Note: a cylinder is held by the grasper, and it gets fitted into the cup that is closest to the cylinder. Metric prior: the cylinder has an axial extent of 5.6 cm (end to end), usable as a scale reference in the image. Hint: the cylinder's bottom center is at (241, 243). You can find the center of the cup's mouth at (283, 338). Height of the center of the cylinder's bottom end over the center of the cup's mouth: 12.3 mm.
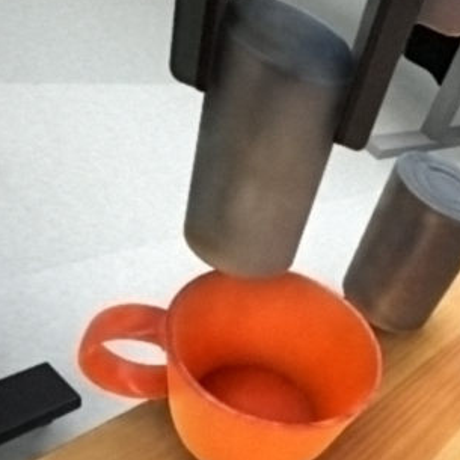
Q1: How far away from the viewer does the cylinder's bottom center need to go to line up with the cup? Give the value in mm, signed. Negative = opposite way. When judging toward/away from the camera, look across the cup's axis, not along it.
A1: -17.1

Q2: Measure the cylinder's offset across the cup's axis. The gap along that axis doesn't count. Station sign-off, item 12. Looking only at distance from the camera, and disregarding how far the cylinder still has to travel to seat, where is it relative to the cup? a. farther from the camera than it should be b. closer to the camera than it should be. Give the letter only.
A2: a

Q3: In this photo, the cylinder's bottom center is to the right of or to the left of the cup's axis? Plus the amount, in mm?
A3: 17.6 mm left
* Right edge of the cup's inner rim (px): (377, 367)
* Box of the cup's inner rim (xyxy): [172, 268, 376, 423]
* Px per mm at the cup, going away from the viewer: 2.6
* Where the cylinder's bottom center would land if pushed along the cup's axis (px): (232, 277)
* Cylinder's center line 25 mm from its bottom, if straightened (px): (261, 161)
